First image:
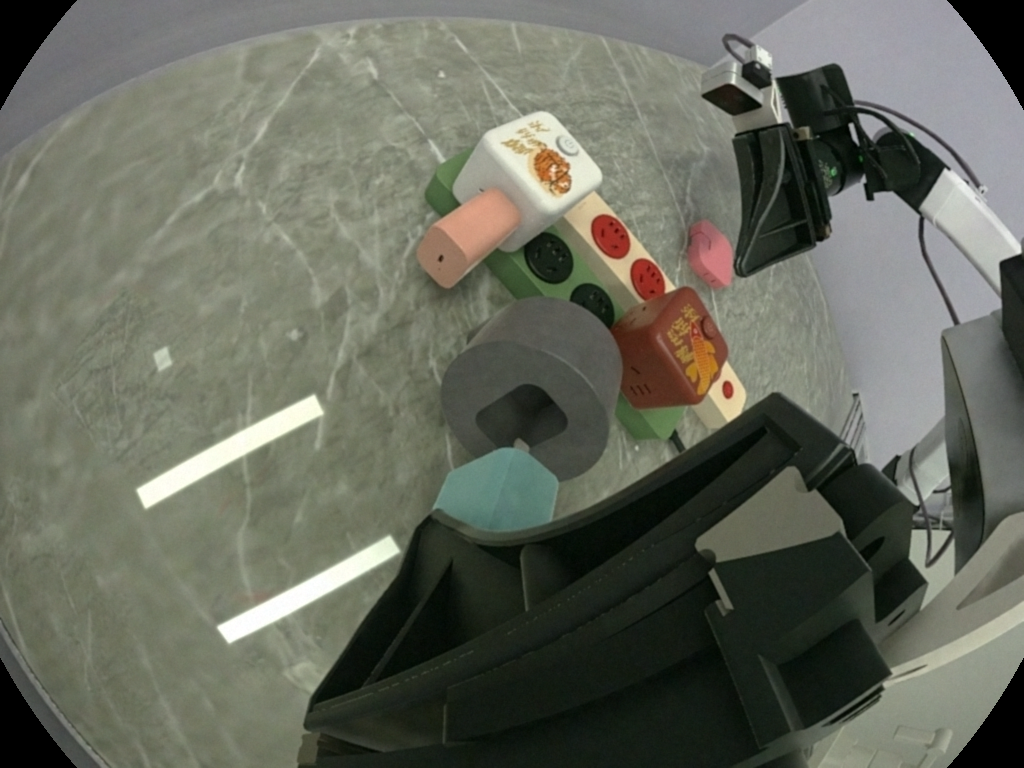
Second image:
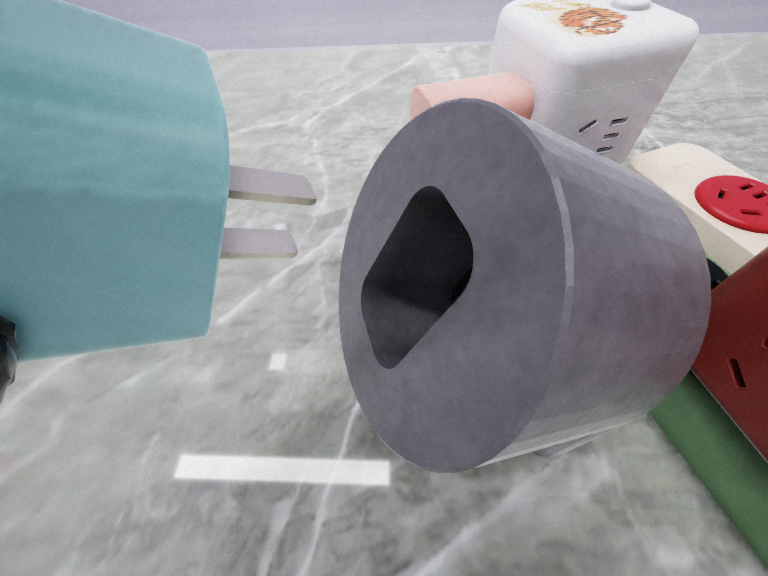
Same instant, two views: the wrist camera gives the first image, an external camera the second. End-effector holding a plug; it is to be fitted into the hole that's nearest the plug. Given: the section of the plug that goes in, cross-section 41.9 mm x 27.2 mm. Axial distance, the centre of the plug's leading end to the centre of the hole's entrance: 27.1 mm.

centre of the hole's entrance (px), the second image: (403, 283)
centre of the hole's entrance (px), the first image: (519, 421)
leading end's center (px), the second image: (303, 219)

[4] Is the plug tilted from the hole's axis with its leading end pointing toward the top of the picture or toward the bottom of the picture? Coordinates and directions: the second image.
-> up

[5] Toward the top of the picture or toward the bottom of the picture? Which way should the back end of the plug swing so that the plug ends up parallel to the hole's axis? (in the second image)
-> up
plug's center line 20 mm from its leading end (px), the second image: (174, 211)
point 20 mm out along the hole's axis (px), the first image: (504, 450)
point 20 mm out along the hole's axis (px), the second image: (324, 276)
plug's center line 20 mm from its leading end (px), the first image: (497, 489)

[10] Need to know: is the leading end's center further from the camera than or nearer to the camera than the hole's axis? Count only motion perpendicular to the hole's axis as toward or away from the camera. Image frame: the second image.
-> nearer

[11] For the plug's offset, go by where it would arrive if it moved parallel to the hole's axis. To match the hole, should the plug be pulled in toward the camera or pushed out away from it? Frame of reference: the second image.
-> Pushed out
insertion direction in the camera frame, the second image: [0.86, 0.06, 0.50]
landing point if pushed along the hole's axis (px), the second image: (422, 239)
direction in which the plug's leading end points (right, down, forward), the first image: [0.24, -0.64, 0.73]
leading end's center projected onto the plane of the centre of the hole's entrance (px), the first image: (532, 406)
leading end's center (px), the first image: (511, 447)

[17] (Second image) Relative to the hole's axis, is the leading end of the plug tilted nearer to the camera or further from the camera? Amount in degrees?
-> 6° further

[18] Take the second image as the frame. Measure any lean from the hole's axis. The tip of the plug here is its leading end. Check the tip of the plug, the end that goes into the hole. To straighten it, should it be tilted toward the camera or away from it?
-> Toward the camera

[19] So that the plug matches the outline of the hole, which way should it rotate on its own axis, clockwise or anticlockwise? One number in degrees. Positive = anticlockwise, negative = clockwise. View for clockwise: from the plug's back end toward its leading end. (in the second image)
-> 1

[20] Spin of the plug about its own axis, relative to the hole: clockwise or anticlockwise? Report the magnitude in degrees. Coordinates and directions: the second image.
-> 1° clockwise

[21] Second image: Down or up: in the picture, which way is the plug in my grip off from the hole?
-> up

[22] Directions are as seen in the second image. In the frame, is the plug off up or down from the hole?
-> up
